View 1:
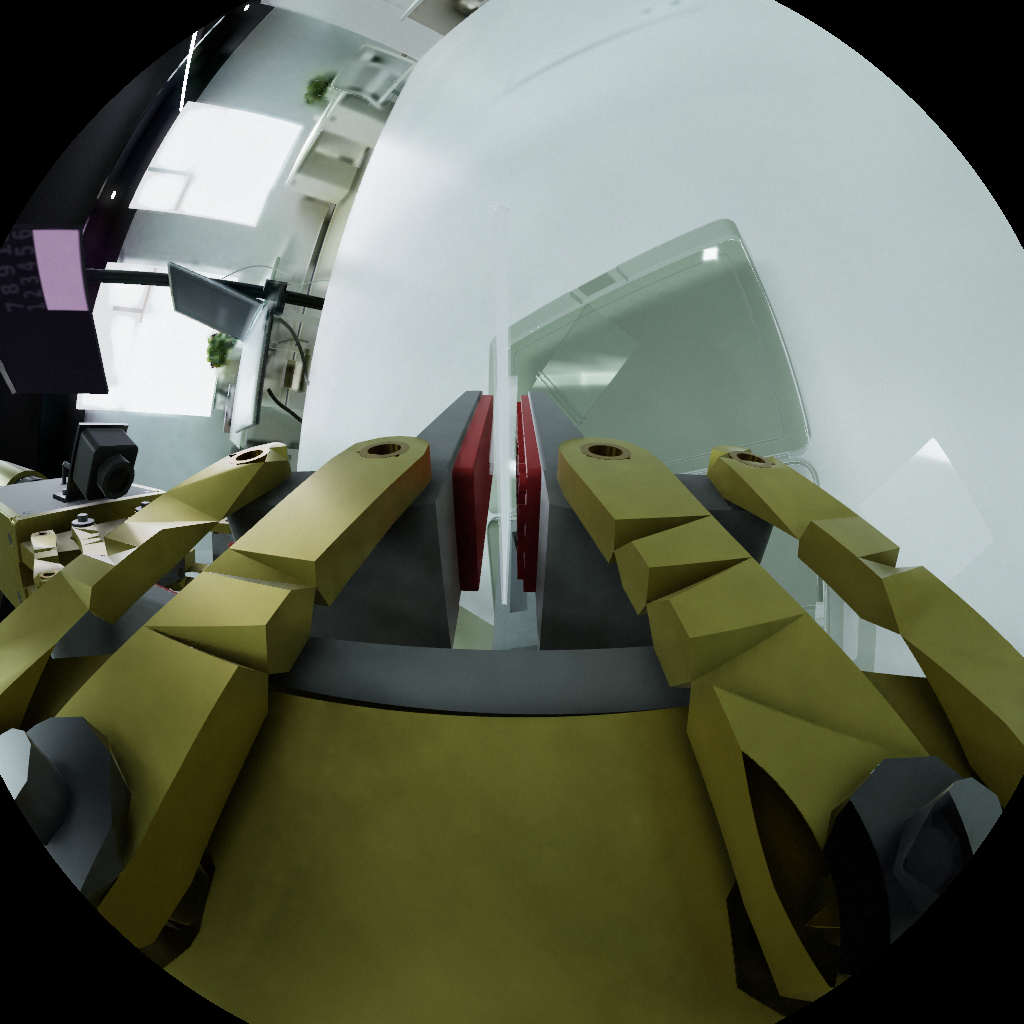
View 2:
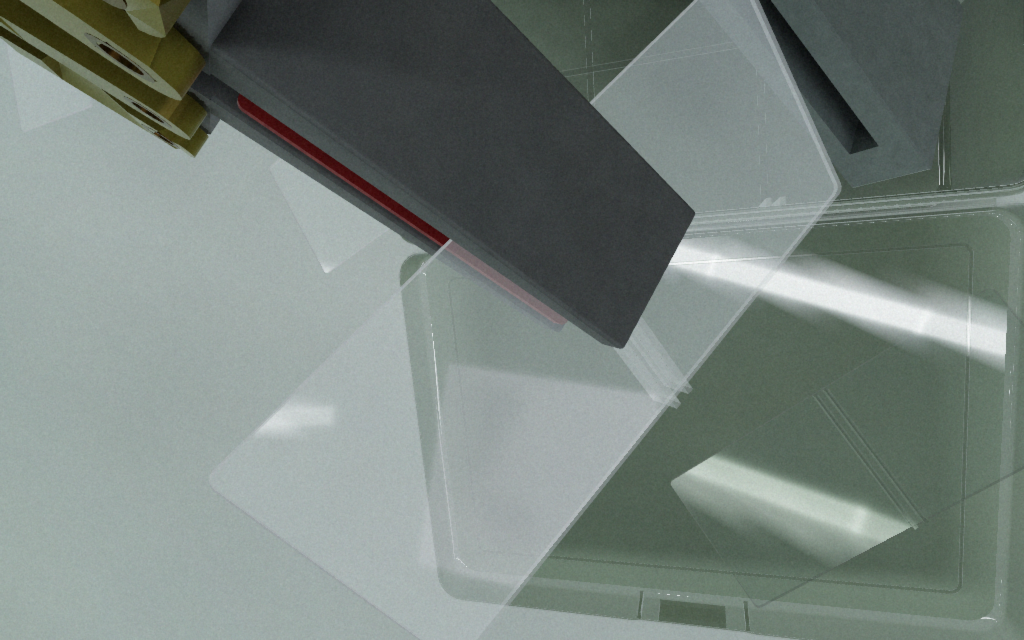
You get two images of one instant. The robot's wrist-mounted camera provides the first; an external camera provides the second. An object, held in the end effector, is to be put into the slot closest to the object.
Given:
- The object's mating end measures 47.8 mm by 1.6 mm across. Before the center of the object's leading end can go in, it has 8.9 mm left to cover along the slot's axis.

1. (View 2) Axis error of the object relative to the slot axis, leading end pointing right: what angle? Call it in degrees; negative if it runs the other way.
19

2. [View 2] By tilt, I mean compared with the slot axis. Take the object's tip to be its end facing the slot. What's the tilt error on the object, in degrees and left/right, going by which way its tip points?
19° right

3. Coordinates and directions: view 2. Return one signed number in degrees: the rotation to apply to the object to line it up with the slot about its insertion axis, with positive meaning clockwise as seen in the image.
-3

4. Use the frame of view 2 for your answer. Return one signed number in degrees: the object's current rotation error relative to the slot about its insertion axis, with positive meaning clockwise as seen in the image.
3

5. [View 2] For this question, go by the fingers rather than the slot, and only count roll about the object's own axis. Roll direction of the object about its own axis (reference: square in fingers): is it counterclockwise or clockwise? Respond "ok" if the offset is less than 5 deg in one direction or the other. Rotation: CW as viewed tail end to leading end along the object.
ok

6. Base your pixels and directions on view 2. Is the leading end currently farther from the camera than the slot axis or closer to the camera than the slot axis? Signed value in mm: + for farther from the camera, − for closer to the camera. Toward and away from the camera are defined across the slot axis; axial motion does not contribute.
-3.6
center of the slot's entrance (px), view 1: [518, 565]
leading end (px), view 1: [507, 551]
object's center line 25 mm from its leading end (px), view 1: [506, 499]
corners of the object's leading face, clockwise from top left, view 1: [507, 507], [511, 507], [506, 606], [501, 606]
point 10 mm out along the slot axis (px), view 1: [513, 544]
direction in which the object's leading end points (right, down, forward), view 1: [0.00, 0.73, 0.68]
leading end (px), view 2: [792, 85]
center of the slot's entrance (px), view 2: [799, 65]
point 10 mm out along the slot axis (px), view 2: [786, 104]
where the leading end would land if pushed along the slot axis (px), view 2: [804, 50]
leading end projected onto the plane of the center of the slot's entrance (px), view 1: [512, 570]

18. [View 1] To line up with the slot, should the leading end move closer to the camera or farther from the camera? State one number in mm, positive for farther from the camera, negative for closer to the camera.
2.3
